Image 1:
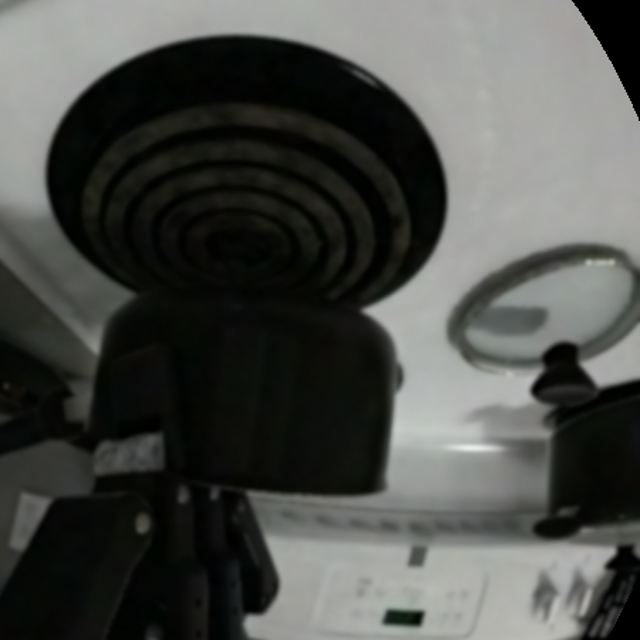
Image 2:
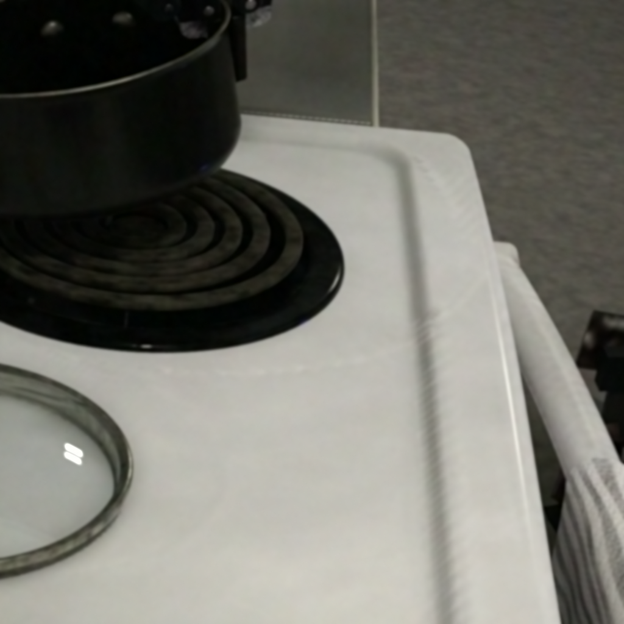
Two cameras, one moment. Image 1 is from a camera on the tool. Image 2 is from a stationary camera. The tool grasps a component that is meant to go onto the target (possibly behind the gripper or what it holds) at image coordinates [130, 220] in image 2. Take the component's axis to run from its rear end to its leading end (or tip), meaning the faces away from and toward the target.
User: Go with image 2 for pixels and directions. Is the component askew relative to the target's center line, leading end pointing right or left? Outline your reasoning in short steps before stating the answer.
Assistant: Leading end at (96, 165)
50 mm back along its center line: (76, 62)
If it were straight, that would be at (103, 62)
The difference has a component of 26.3 px left
At about 2.28 px/mm, that's 26.3 / 2.28 = 11.5 mm
Its rear end leans asin(11.5 / 50) = 13° that way, so its leading end points right
Answer: Right
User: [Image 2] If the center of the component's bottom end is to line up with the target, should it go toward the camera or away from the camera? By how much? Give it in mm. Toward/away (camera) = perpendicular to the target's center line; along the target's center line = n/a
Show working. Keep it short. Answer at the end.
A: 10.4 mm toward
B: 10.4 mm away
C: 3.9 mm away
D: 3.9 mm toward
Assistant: Image 2: leading end at (96, 165), target at (130, 220)
Image 1: leading end at (252, 325), target at (242, 254)
Let g be the gap along the axis, d the offset away from image 2's camera, and s the offset to the right in image 2
s ≈ -17.1 mm
In image 2 it looks 23.6 mm out along the axis: 0.89 g + 0.45 d = 23.6
In image 1 it looks 7.1 mm across the axis (right is positive): -0.98 d - 0.19 s = 7.1
Solving: g = 28.5 mm, d = -3.9 mm
Answer: C
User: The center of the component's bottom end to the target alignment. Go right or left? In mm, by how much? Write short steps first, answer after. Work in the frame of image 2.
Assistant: Leading end at (96, 165), target at (130, 220)
Gap along the axis ≈ 28.4 mm
Pushed straight on, it lands at (92, 221)
Its miss has a component of 37.5 px left
Scale that way ≈ 2.2 px/mm
Offset = 37.5 / 2.2 = 17.0 mm
Answer: Right, 17.0 mm
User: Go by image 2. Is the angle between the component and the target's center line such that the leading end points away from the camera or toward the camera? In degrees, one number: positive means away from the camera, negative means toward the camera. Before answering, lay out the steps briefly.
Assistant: If it were straight, the component would be seen about 65° from end-on
It's seen about 68° from end-on
Its rear end leans 68 - 65 = 3° away from the camera, so its leading end points toward the camera
Answer: -3
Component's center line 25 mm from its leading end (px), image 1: (246, 379)
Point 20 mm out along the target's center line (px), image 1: (240, 290)
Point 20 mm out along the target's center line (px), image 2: (133, 181)
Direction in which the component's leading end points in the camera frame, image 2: [0.13, 0.88, 0.45]
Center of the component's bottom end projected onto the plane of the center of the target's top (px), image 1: (255, 274)
